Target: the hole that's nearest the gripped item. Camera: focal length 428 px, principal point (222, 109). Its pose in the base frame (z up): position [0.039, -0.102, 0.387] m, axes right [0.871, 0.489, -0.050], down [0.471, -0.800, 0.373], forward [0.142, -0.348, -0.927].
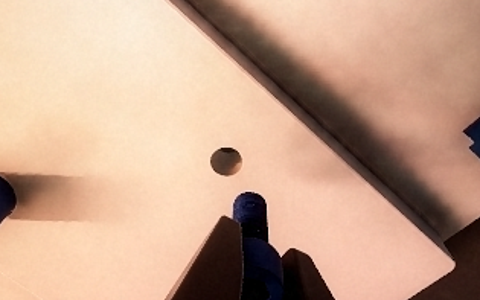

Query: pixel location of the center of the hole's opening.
(226, 162)
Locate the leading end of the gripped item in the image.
(249, 204)
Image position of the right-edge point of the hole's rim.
(242, 162)
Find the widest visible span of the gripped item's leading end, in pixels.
33 px
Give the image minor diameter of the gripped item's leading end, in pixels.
28 px
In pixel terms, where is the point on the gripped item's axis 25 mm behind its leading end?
(249, 279)
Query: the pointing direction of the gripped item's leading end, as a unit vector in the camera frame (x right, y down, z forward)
[0.06, -0.36, 0.93]
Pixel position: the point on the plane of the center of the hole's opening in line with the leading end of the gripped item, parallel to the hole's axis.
(249, 168)
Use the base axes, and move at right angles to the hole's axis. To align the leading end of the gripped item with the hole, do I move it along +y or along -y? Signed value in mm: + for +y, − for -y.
-1.5
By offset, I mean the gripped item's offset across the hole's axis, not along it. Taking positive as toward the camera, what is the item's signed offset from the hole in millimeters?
-1.8 mm
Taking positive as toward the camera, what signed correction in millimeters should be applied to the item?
+1.8 mm
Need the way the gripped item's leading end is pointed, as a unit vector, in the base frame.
[0.01, 0.00, -1.00]
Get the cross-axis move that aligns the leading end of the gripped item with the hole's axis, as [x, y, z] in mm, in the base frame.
[-6.5, -1.5, 0.0]
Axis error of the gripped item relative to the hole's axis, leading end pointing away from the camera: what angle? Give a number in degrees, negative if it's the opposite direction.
1
